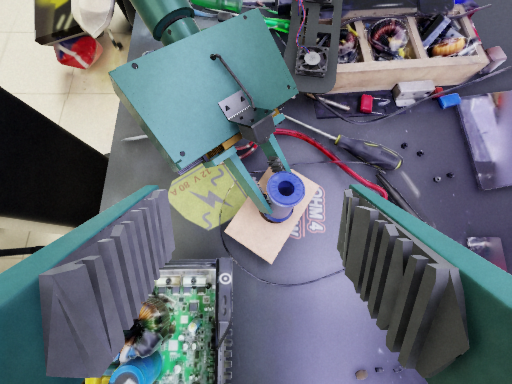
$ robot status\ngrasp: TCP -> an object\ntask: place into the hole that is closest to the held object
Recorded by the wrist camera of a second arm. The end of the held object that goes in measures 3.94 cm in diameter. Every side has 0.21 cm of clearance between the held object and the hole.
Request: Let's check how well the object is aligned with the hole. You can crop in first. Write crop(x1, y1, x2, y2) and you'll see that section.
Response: crop(250, 170, 350, 270)
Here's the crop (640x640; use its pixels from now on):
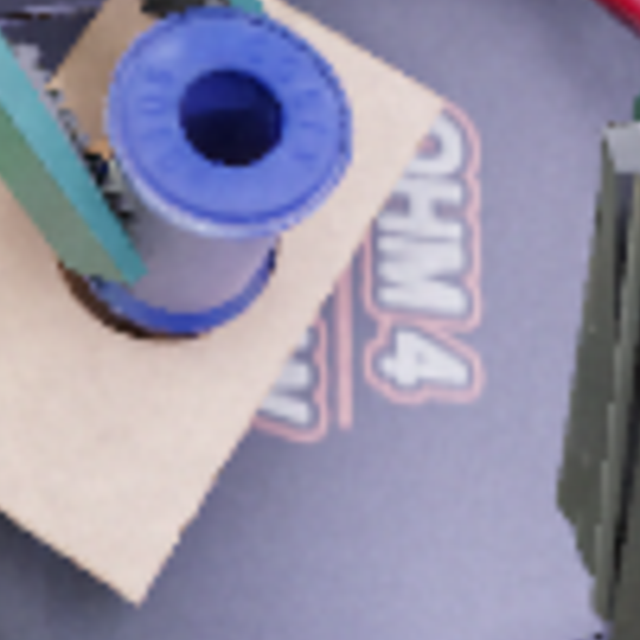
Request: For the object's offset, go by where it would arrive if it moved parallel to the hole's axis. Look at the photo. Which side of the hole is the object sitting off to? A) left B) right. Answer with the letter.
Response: B
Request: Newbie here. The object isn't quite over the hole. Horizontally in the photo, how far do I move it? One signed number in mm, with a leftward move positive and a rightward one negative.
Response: +2 mm
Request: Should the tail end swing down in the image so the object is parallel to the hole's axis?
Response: Yes
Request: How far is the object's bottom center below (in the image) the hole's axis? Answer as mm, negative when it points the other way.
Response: 2
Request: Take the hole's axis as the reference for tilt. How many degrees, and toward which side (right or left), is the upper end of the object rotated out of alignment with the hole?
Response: 5° to the right
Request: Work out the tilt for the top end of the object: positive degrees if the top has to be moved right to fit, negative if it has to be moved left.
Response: -5°
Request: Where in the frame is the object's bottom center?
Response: [174, 235]
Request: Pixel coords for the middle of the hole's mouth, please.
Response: [162, 230]
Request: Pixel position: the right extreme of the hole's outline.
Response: [274, 230]
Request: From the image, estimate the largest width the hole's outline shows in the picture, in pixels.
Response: 224
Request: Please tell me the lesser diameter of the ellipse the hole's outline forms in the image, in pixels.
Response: 217
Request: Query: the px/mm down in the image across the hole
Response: 5.0
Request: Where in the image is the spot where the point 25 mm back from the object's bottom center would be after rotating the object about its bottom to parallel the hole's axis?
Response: [188, 205]
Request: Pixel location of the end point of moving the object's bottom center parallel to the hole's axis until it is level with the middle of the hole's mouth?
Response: [172, 239]
